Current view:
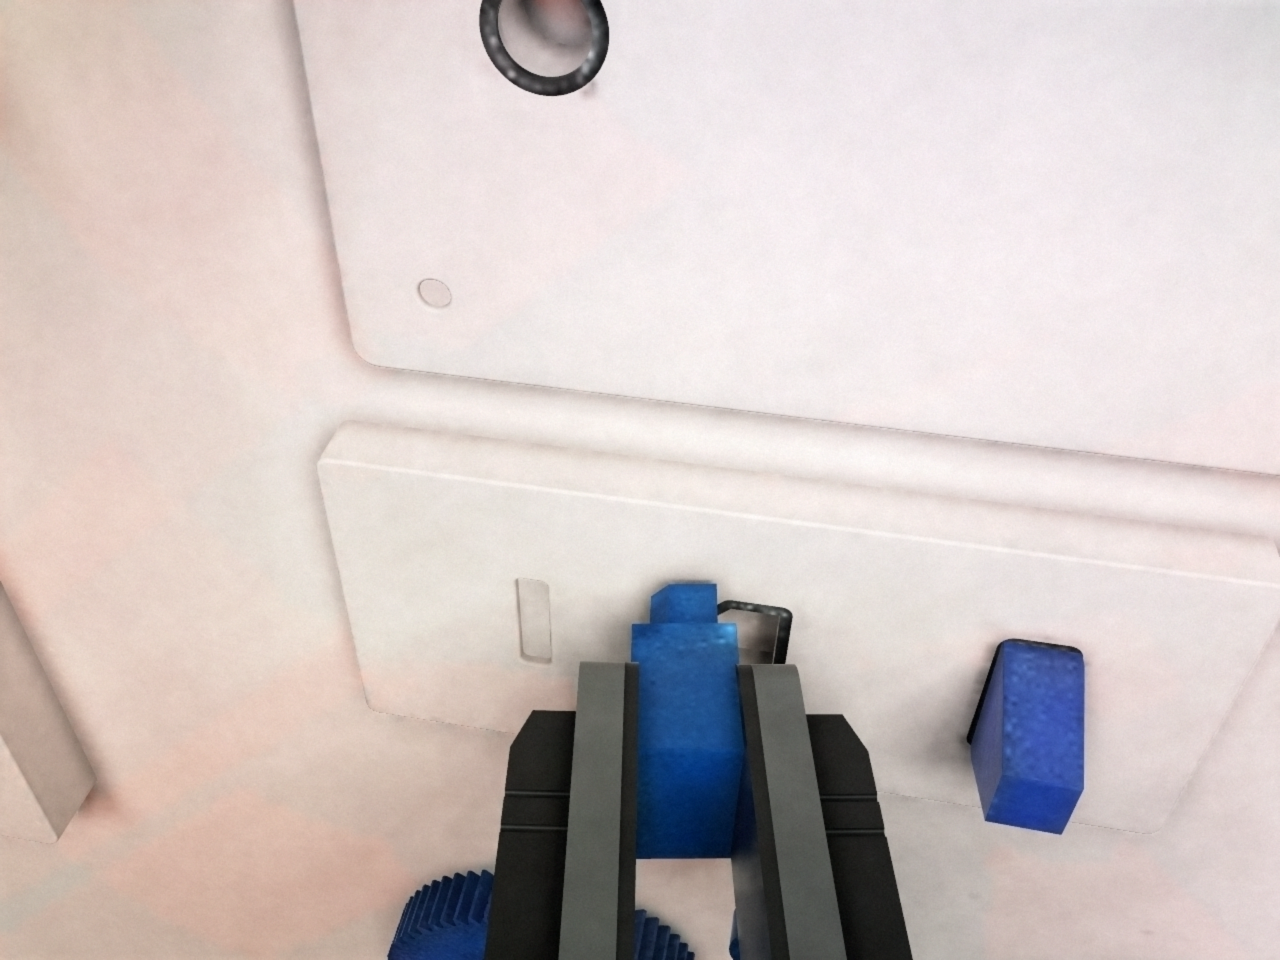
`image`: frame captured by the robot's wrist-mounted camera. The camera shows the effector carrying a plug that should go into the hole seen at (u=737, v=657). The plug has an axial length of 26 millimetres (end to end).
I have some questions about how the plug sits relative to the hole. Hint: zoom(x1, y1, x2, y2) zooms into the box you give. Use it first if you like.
zoom(490, 470, 910, 890)
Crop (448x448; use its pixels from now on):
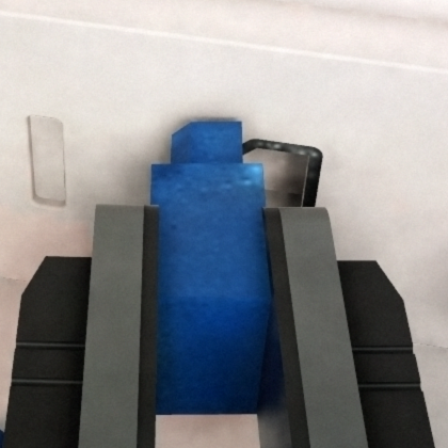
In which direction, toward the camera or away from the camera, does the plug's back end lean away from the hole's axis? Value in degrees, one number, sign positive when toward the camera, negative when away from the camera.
1
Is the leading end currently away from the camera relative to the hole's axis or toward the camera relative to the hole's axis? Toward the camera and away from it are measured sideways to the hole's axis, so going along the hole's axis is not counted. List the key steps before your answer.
Leading end at (203, 170), hole at (263, 200)
Gap along the axis ≈ 2.6 mm
Pushed straight in, it lands at (207, 154)
Its miss has a component of 35.1 px toward the camera
Scale that way ≈ 5.44 px/mm
Offset = 35.1 / 5.44 = 6.5 mm
Answer: Toward
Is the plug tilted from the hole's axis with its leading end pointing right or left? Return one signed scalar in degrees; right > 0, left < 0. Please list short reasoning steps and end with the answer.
Leading end at (203, 170)
20 mm back along its center line: (208, 308)
If it were straight, that would be at (176, 306)
The difference has a component of 31.9 px right
At about 9.29 px/mm, that's 31.9 / 9.29 = 3.4 mm
Its back end leans asin(3.4 / 20) = 10° that way, so its leading end points left
Answer: -10
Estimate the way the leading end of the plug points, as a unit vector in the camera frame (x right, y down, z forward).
[0.00, -0.65, 0.76]
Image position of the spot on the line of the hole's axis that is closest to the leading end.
(261, 216)
